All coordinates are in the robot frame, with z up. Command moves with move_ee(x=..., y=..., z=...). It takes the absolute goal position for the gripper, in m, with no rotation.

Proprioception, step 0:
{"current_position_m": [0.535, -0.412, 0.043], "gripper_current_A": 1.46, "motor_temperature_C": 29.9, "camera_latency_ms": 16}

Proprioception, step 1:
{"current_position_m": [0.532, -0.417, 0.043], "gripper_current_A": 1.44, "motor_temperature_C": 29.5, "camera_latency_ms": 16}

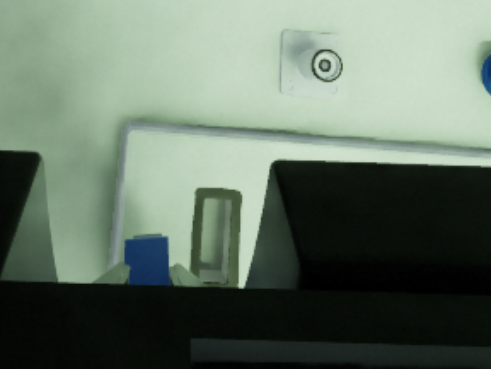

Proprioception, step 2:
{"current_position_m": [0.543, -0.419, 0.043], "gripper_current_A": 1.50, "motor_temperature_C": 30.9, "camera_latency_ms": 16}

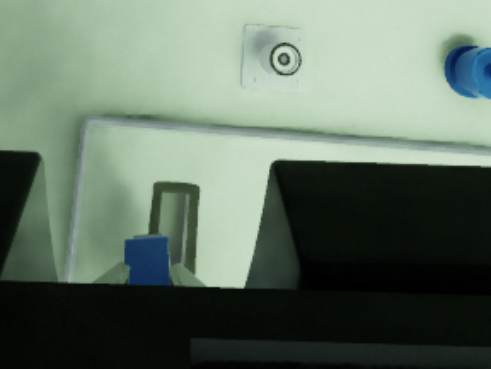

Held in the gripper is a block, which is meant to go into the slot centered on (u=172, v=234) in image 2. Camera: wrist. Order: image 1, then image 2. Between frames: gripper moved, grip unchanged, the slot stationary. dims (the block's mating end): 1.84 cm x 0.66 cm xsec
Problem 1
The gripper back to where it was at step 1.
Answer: move_ee(x=0.532, y=-0.417, z=0.043)

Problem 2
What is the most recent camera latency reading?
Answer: 16 ms

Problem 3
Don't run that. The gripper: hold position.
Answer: move_ee(x=0.543, y=-0.419, z=0.043)
